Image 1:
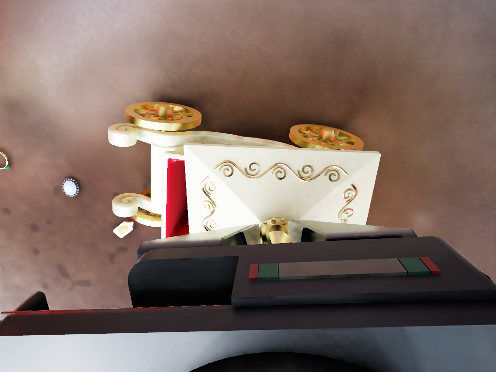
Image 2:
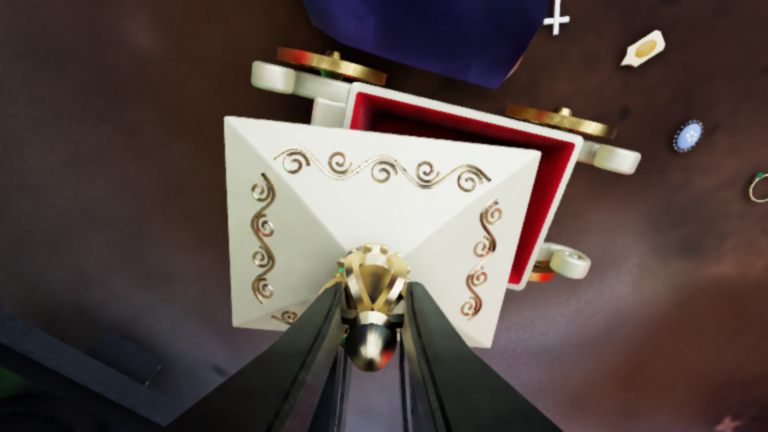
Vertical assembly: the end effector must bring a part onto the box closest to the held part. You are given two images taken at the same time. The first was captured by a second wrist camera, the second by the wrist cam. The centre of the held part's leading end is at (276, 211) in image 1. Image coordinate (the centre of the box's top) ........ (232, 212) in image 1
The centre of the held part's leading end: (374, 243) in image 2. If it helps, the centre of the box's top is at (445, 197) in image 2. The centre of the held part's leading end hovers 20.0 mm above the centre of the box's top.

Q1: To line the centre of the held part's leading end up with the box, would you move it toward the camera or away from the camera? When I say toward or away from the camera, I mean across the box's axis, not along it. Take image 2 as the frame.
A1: Toward
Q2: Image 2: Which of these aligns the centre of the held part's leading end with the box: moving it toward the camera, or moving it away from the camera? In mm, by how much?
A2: Toward, 4.4 mm
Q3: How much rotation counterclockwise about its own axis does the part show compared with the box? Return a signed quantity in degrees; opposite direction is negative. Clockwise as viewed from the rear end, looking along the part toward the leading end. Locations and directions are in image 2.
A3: 7
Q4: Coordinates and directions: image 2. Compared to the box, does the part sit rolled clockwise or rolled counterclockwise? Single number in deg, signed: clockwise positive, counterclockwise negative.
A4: -7
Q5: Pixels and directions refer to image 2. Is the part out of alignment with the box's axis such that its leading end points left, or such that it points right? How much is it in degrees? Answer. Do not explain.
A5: Left, 1°
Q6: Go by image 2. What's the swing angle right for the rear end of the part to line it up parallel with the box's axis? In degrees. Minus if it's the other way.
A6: -1
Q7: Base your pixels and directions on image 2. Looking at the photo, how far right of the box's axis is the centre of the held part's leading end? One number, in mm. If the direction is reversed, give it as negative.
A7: -29.6
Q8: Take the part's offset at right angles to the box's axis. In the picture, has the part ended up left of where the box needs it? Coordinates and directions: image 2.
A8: Yes
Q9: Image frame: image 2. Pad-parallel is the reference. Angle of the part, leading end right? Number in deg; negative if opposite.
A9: -1
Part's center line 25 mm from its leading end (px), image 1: (276, 237)
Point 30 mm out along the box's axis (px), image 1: (227, 240)
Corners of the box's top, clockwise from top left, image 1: (162, 151), (314, 174), (291, 264), (160, 245)
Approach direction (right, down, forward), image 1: [0.05, -0.45, 0.89]
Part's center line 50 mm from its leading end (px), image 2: (370, 338)
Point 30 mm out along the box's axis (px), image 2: (461, 223)
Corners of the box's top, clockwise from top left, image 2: (351, 78), (587, 137), (522, 293), (318, 250)
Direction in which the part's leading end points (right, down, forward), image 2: [-0.01, -0.34, 0.94]
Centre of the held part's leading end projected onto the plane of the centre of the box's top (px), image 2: (375, 223)
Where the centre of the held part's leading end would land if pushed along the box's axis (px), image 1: (275, 194)
